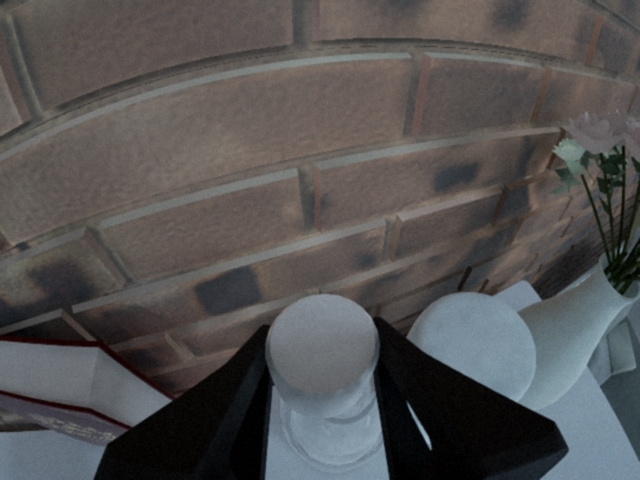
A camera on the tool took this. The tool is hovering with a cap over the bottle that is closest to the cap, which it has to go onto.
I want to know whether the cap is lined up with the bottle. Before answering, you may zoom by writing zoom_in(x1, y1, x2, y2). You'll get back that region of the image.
zoom_in(220, 280, 400, 460)
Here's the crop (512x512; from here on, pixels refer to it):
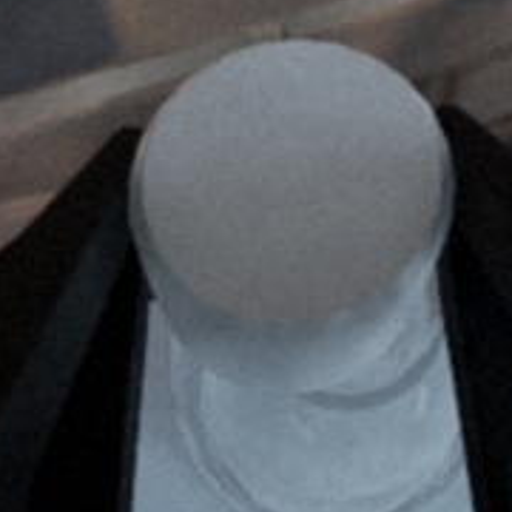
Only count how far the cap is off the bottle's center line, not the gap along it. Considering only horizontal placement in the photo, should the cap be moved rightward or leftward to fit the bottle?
It should be moved rightward.
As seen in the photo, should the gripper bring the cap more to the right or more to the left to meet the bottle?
It should bring it more to the right.
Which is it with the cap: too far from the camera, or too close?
Too close to the camera, 8.5 mm.
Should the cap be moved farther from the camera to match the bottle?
Yes
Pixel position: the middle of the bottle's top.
(359, 272)
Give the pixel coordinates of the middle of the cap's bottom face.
(289, 259)
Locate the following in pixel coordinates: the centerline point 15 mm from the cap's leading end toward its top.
(290, 221)
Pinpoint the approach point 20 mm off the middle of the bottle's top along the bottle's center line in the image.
(367, 231)
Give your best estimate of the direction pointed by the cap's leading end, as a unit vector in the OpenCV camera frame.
[0.00, 0.67, 0.74]
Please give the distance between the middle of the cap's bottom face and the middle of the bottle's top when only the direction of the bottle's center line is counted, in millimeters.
29.1 mm
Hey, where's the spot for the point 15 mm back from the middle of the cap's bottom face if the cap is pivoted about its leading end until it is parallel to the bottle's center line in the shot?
(288, 220)
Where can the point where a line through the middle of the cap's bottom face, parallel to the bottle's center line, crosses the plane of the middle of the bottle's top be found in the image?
(291, 315)
